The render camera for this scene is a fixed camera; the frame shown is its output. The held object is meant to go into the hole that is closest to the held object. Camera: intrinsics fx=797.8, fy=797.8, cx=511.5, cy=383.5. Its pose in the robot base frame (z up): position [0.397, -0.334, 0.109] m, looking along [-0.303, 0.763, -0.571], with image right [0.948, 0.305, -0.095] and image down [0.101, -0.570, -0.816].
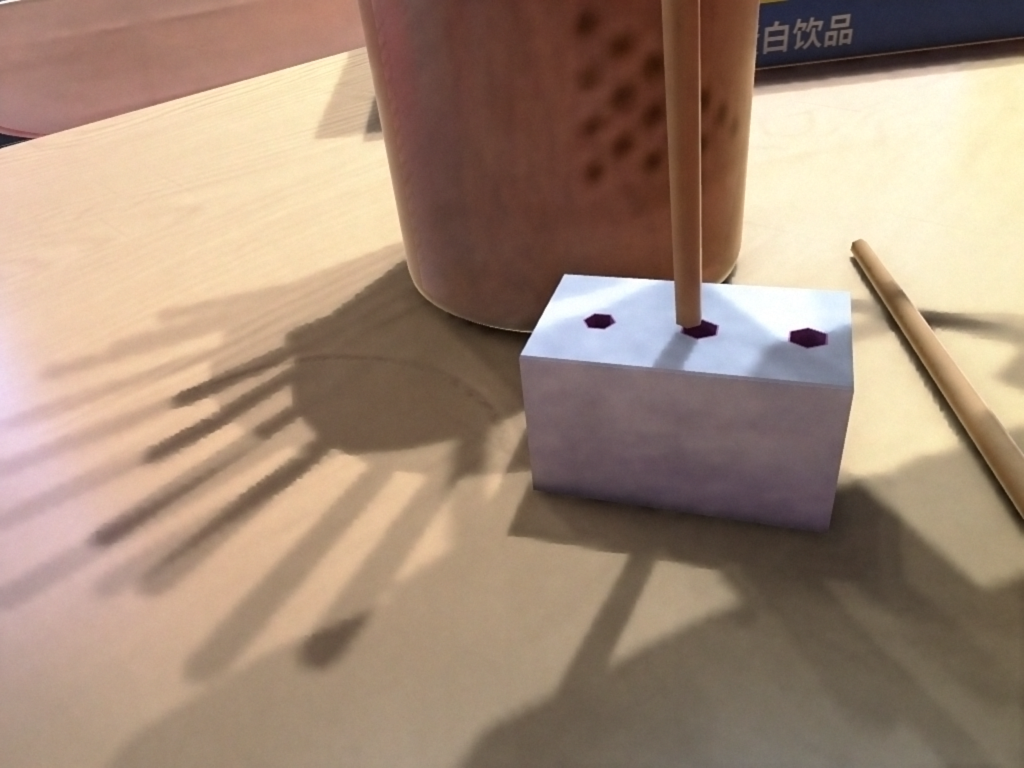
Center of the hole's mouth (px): (699, 329)
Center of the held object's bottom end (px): (689, 320)
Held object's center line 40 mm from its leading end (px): (683, 94)
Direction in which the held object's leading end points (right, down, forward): [0.16, 0.78, 0.61]
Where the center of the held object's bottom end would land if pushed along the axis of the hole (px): (688, 331)
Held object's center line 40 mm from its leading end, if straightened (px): (697, 87)

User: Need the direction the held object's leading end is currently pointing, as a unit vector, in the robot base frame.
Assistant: [0.04, 0.07, -1.00]

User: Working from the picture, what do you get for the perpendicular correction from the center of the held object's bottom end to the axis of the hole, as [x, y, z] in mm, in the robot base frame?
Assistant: [1.8, 1.1, 0.0]

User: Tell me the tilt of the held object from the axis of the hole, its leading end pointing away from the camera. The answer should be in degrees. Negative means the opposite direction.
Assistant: 4

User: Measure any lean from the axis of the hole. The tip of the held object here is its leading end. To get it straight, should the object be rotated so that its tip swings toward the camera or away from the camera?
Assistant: Toward the camera

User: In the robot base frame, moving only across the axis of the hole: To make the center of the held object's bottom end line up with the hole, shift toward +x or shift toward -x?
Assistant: +x

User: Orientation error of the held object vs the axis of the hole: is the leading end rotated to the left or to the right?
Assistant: Right

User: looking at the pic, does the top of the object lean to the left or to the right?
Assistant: left

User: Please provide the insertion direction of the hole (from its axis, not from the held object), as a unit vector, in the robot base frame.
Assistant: [0.00, 0.00, -1.00]
